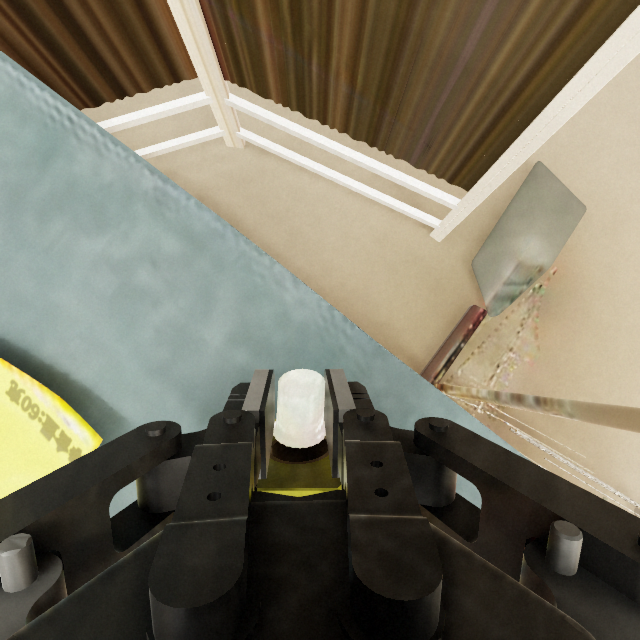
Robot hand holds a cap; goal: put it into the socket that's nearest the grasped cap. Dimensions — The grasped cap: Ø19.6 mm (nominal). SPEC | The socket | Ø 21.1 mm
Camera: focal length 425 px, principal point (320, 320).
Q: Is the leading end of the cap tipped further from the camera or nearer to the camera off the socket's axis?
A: Further
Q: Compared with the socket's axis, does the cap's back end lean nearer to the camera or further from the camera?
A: Nearer
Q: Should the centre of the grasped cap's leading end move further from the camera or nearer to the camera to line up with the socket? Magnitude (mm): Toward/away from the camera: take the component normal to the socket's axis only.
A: 3 mm nearer
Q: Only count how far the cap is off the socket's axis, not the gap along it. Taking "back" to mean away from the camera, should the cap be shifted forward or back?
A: forward
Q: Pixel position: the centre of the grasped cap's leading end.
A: (299, 432)
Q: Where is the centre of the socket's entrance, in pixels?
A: (300, 447)
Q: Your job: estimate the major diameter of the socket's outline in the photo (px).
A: 59
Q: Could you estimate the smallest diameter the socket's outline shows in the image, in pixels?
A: 27
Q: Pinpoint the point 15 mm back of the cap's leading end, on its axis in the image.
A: (299, 397)
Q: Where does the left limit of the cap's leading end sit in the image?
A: (272, 433)
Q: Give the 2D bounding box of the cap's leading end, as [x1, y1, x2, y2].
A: [272, 417, 326, 449]
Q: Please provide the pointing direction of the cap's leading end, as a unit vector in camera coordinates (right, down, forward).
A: [-0.02, 0.94, 0.35]
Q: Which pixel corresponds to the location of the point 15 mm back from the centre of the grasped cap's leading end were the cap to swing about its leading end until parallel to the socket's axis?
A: (296, 394)
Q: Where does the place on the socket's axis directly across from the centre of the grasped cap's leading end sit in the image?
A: (299, 436)
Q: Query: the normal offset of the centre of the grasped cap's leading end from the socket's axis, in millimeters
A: 3
